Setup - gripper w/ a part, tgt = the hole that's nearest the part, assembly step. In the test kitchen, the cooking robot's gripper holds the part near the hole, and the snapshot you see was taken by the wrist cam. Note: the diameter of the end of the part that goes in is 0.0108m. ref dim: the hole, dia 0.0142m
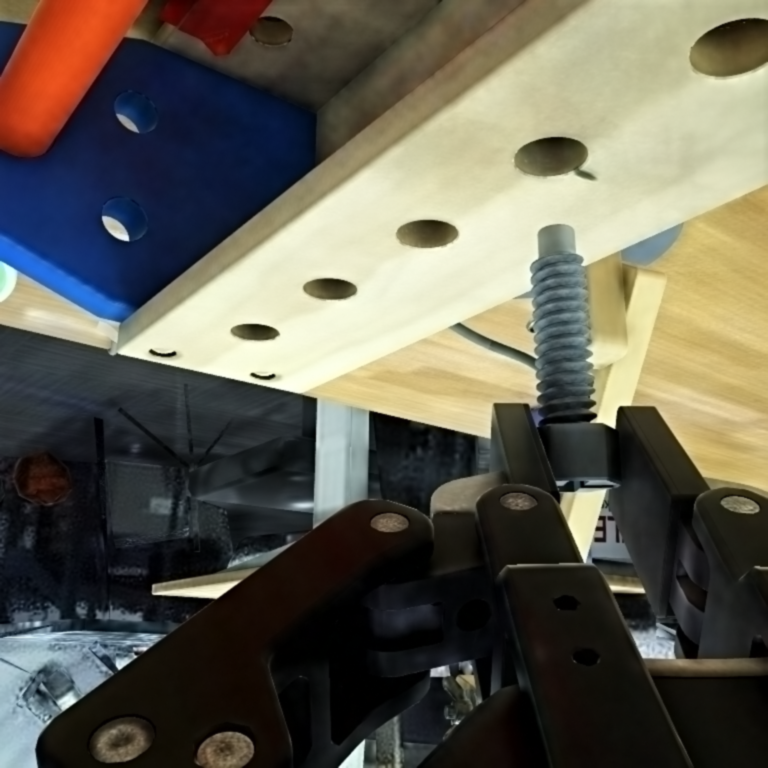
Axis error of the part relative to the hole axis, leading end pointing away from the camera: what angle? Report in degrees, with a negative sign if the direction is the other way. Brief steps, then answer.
If it were straight, the part would be seen about 62° from end-on
It's seen about 66° from end-on
Its rear end leans 66 - 62 = 4° away from the camera, so its leading end points toward the camera
Answer: -4
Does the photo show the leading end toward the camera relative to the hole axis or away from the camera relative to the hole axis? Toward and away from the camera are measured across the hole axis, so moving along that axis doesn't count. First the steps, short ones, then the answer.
Leading end at [555, 230], hole at [550, 158]
Gap along the axis ≈ 12.8 mm
Pushed straight in, it lands at [552, 174]
Its miss has a component of 15.8 px away from the camera
Scale that way ≈ 2.66 px/mm
Offset = 15.8 / 2.66 = 5.9 mm
Answer: away
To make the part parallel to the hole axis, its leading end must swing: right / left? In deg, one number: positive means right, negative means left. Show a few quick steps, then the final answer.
Leading end at [555, 230]
50 mm back along its center line: [571, 480]
If it were straight, that would be at [570, 476]
The difference has a component of 1.1 px right
At about 5.55 px/mm, that's 1.1 / 5.55 = 0.2 mm
Its rear end leans asin(0.2 / 50) = 0° that way
Answer: 0
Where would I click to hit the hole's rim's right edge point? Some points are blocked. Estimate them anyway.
[588, 154]
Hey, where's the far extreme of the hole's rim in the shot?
[552, 177]
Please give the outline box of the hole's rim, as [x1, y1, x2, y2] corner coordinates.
[514, 137, 588, 177]
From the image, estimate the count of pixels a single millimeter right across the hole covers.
5.2
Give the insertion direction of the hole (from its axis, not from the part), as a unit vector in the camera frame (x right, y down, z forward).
[0.01, -0.95, 0.31]
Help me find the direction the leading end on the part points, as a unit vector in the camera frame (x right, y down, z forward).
[-0.01, -0.97, 0.25]
